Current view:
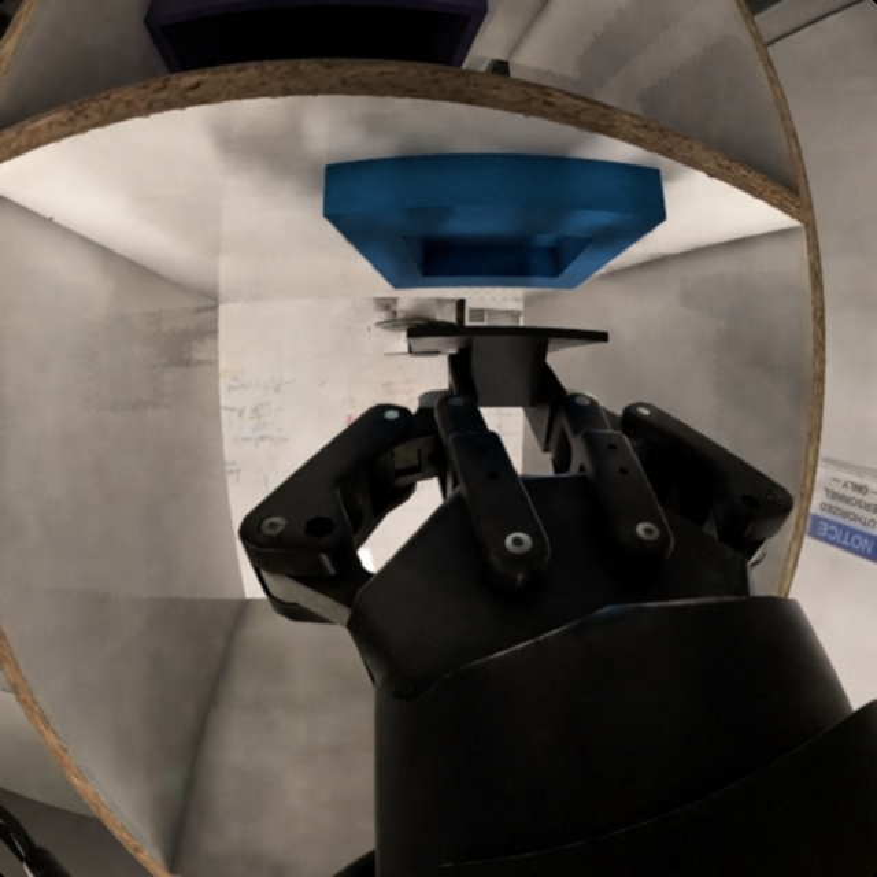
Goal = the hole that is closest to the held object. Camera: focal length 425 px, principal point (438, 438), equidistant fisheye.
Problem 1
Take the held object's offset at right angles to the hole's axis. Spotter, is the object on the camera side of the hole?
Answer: Yes
